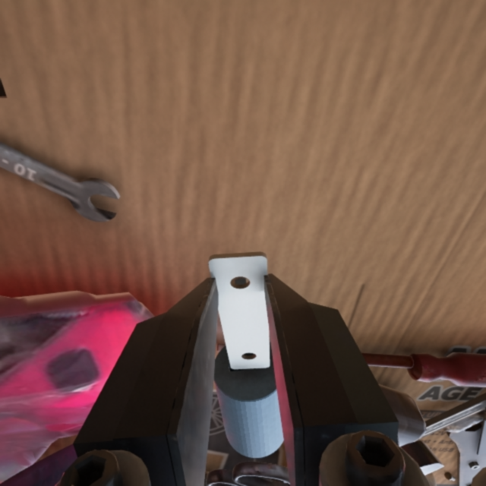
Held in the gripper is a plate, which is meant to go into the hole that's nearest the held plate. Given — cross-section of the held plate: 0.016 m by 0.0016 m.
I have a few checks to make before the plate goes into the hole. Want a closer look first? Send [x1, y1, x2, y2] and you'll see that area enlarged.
[150, 240, 330, 420]
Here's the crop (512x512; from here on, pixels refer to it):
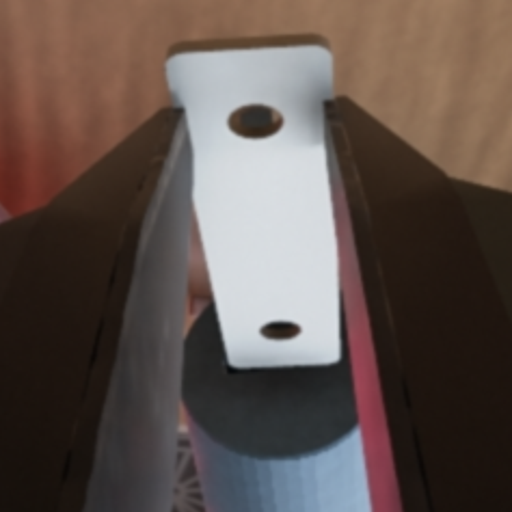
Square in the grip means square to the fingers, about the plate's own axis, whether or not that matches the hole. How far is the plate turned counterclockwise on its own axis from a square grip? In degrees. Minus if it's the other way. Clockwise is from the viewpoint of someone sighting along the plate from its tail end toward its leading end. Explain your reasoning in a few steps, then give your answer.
Across its leading end, its midline runs from (230, 363) to (338, 357)
Square in the fingers, that would run from (230, 364) to (338, 356)
So it's rolled about 1° clockwise
Final answer: -1
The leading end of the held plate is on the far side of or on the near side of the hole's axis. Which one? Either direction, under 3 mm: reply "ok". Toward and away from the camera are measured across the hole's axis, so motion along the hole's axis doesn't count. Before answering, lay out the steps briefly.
Leading end at (284, 360), hole at (281, 357)
Gap along the axis ≈ 7.9 mm
Pushed straight in, it lands at (288, 392)
Its miss has a component of 35.3 px to the near side
Scale that way ≈ 5.8 px/mm
Offset = 35.3 / 5.8 = 6.1 mm
Final answer: Near side
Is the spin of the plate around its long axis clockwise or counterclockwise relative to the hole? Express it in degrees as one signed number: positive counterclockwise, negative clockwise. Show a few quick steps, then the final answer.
Across its leading end, its midline runs from (230, 363) to (338, 357)
Matched to the hole, that would run from (230, 366) to (338, 354)
So it's rolled about 4° clockwise
Final answer: -4
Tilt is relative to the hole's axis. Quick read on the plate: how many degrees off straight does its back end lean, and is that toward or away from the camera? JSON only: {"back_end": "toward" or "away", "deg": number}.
{"back_end": "toward", "deg": 11}
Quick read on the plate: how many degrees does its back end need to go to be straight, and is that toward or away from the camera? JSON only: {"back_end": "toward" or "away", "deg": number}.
{"back_end": "away", "deg": 11}
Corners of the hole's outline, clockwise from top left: (223, 354), (337, 341), (340, 361), (224, 374)
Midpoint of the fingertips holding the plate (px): (257, 123)
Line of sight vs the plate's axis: 25 deg
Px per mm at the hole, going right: 6.4
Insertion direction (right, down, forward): [0.08, 0.82, 0.57]
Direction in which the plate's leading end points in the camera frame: [0.07, 0.70, 0.71]
